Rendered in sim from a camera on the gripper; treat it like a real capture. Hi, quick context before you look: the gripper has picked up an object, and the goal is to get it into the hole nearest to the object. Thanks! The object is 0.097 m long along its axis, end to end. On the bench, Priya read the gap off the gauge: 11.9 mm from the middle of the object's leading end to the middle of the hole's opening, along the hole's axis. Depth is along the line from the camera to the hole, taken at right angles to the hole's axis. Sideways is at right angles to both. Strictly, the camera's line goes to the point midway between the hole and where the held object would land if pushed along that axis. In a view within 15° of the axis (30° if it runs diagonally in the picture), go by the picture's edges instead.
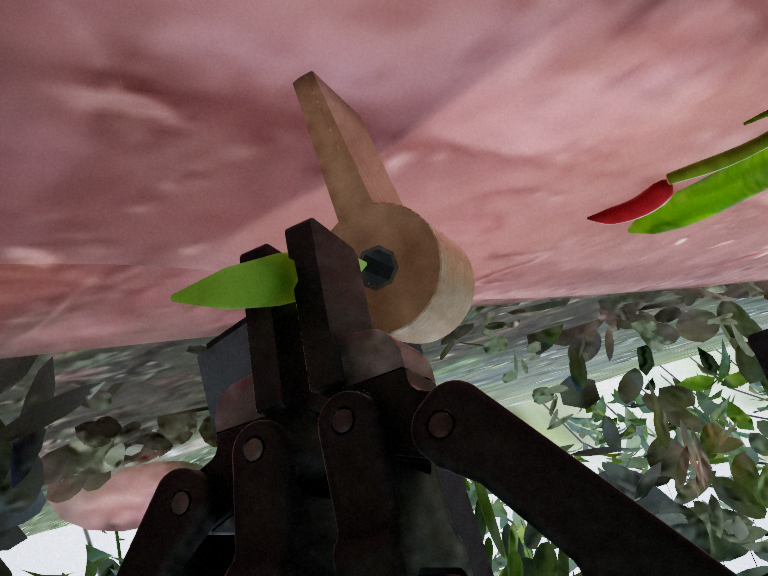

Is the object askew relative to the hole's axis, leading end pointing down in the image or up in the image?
up
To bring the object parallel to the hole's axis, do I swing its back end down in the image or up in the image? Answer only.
up
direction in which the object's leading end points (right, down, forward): [0.29, -0.10, 0.95]
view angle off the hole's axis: 25°
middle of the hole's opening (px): [376, 267]
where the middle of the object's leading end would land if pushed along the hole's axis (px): [380, 270]
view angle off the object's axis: 19°
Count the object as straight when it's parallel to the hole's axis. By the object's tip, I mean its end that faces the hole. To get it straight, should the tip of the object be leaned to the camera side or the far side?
Lean it 10° to the camera side.
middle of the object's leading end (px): [365, 263]
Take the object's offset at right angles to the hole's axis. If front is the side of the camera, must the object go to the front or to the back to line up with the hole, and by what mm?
To the back, 1.8 mm.
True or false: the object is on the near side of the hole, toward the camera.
True
